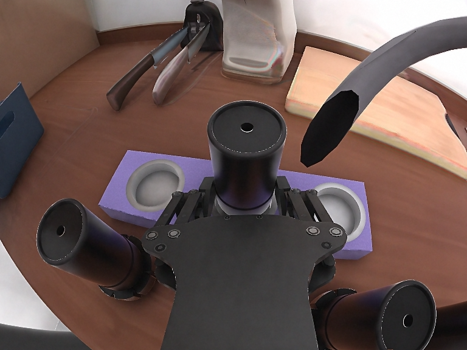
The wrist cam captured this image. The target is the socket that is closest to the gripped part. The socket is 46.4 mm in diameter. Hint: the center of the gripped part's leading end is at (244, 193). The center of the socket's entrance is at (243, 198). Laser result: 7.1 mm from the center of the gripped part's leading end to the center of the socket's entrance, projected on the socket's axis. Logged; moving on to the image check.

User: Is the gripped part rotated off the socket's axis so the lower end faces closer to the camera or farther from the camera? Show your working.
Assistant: If it were straight, the gripped part would be seen about 31° from end-on
It's seen about 27° from end-on
Its upper end leans 31 - 27 = 4° closer to the camera, so its lower end points farther from the camera
So: Farther
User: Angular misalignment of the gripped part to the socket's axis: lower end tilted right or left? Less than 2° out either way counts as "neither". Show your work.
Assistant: Lower end at (244, 193)
50 mm back along its center line: (245, 154)
If it were straight, that would be at (246, 150)
The difference has a component of 0.0 px right
At about 1.7 px/mm, that's 0.0 / 1.7 = 0.0 mm
Its upper end leans asin(0.0 / 50) = 0° that way
So: neither
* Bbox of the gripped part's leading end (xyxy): [216, 170, 271, 219]
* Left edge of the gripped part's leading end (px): (216, 192)
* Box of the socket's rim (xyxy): [214, 174, 271, 224]
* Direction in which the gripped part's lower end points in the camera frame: [0.02, 0.52, 0.85]
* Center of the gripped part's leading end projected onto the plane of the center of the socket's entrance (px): (243, 198)
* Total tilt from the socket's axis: 4°
